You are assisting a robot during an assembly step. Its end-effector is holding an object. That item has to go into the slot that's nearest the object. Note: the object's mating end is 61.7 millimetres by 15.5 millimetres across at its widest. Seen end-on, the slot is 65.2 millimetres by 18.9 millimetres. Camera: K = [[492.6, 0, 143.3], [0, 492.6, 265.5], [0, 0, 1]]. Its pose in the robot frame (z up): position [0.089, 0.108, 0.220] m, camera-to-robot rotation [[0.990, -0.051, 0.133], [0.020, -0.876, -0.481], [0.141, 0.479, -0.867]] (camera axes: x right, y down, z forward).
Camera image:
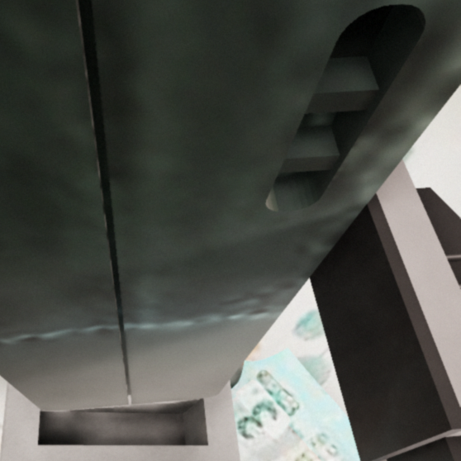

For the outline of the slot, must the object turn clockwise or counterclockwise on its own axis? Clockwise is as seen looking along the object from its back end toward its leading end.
clockwise
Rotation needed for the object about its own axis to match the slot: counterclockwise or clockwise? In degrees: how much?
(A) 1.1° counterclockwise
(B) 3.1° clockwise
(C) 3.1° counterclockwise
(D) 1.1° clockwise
B
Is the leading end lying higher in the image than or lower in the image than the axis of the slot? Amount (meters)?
0.0089 m higher
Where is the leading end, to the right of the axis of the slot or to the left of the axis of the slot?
left
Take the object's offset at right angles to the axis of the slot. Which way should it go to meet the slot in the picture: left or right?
Right
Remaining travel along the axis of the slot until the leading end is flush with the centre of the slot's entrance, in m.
0.0174 m
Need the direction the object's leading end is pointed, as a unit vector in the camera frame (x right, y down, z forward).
[-0.01, 0.42, 0.91]
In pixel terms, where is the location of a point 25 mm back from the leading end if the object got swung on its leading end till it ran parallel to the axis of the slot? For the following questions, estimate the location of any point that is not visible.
(144, 359)
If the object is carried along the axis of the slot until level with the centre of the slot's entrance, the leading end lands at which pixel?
(119, 396)
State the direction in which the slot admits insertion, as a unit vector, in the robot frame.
[-0.14, -0.84, -0.52]
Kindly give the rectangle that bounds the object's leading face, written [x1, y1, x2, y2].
[51, 355, 208, 411]
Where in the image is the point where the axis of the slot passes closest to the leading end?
(135, 407)
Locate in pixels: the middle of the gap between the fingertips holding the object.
(111, 211)
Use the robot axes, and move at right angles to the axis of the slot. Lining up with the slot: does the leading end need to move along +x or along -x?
+x
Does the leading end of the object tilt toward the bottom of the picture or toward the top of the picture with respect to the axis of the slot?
up
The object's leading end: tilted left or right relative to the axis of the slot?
right
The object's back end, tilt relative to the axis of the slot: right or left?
left
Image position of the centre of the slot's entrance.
(125, 419)
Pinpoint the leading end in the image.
(128, 382)
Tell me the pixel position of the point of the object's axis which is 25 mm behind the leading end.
(127, 366)
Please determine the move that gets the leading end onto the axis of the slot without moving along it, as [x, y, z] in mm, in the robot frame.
[1.6, -5.0, 7.7]
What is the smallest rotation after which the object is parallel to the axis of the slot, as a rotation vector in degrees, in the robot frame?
[-4, 8, -11]
